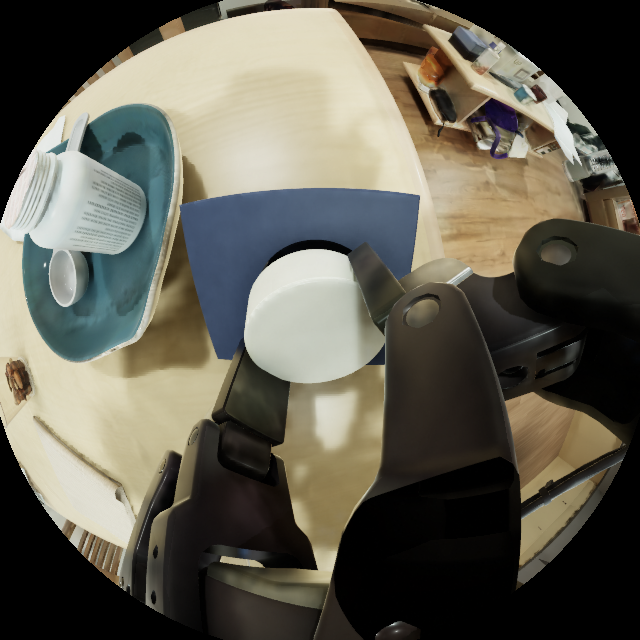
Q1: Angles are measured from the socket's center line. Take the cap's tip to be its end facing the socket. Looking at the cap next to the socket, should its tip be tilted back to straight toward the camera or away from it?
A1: Its tip should be tilted back away from the camera.
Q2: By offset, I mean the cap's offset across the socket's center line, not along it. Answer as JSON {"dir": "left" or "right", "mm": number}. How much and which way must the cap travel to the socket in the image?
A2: {"dir": "right", "mm": 0.9}
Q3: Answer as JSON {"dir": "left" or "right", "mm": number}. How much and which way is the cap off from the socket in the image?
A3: {"dir": "left", "mm": 0.9}
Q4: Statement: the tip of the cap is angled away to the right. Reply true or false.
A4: false
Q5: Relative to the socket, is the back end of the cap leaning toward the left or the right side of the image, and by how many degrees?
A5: Toward the right side, 12 degrees
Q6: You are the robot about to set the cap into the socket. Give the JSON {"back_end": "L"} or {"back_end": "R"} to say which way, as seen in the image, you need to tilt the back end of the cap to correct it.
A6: {"back_end": "L"}
